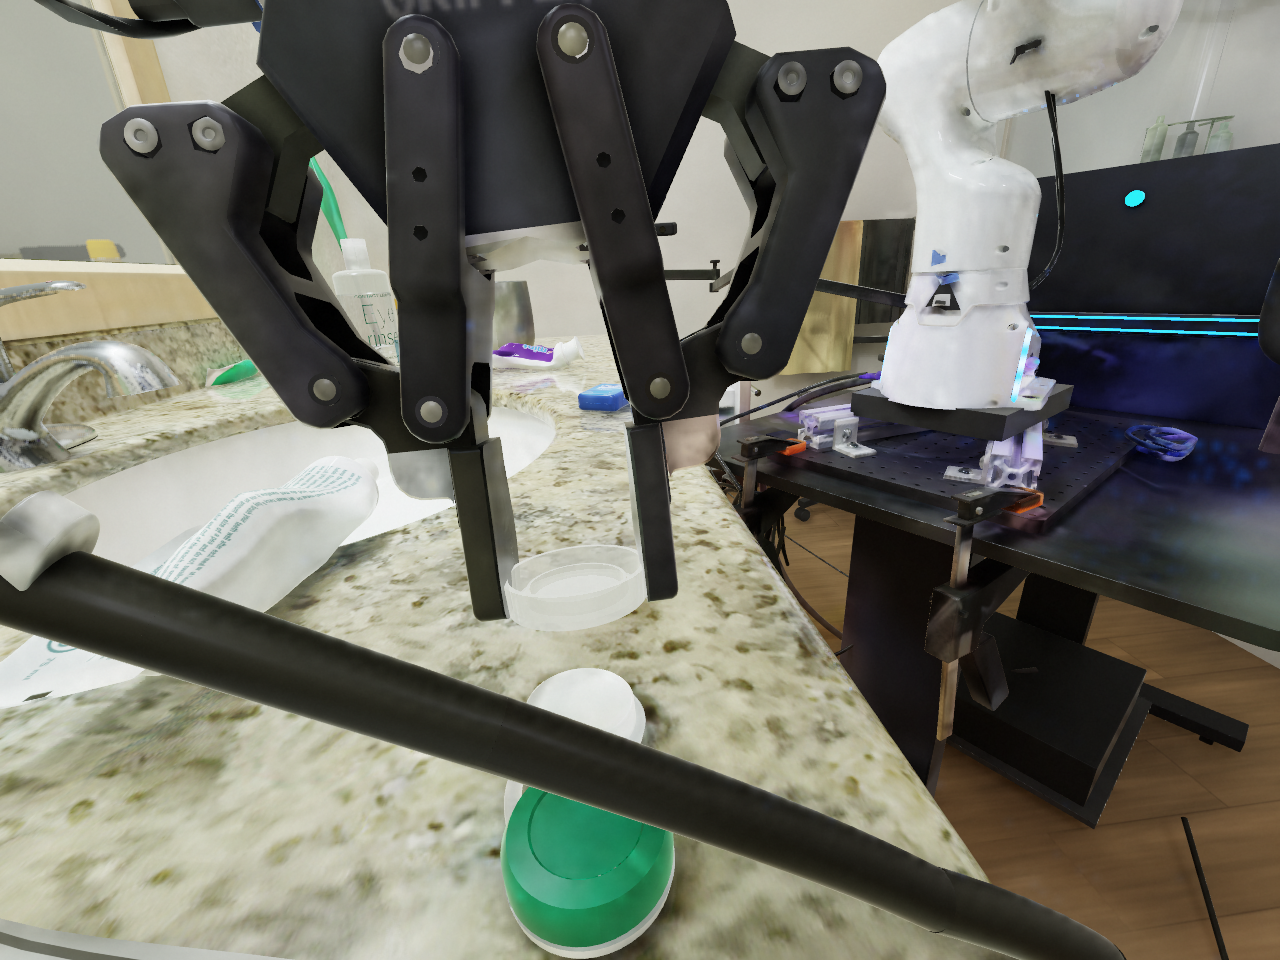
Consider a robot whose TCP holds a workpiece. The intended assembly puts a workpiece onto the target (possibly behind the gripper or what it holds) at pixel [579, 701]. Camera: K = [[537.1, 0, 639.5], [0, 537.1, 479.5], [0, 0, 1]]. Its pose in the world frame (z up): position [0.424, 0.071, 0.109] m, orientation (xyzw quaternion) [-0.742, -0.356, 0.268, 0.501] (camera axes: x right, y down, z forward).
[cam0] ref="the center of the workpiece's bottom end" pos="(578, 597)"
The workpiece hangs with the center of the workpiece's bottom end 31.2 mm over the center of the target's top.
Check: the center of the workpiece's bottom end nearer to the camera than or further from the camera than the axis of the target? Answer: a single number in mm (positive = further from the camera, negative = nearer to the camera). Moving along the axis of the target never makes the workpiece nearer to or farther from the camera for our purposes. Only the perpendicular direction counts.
-2.4
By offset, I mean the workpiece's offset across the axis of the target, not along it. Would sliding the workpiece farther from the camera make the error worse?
No
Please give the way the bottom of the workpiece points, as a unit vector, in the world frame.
[0.16, -0.06, -0.99]
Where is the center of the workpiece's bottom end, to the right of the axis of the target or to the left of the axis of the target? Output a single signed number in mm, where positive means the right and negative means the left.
2.2
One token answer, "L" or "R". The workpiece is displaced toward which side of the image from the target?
R
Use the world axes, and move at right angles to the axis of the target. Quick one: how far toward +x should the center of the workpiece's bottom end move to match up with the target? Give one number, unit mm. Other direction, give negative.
-3.1
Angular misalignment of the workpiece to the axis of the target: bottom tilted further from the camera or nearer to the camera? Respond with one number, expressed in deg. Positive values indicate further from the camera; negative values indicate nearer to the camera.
-10
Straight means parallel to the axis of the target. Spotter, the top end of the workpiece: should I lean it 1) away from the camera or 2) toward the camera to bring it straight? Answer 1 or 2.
2
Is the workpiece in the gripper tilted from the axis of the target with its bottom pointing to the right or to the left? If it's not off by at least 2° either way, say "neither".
neither
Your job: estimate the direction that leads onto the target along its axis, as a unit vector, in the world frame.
[0.00, 0.00, -1.00]
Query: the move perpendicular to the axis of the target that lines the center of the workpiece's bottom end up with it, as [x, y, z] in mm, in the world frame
[-3.1, -0.8, 0.0]
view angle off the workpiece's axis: 67°
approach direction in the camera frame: [0.04, 0.93, 0.35]
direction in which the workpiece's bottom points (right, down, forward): [0.09, 0.98, 0.20]
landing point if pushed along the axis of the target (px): (589, 706)
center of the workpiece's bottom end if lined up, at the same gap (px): (568, 593)
